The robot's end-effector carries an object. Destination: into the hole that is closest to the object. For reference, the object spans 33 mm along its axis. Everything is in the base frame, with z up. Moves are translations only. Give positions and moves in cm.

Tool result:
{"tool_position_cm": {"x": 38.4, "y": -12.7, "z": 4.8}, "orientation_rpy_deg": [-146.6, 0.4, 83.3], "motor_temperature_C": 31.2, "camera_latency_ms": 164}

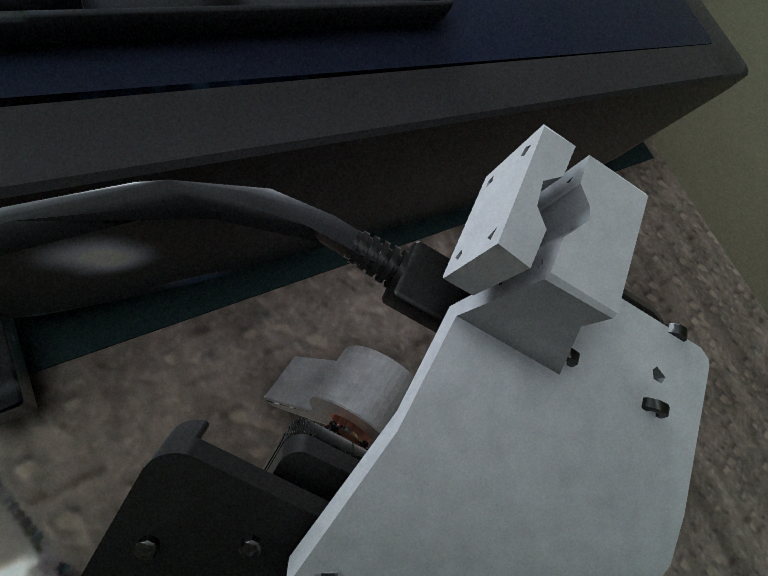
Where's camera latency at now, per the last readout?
164 ms
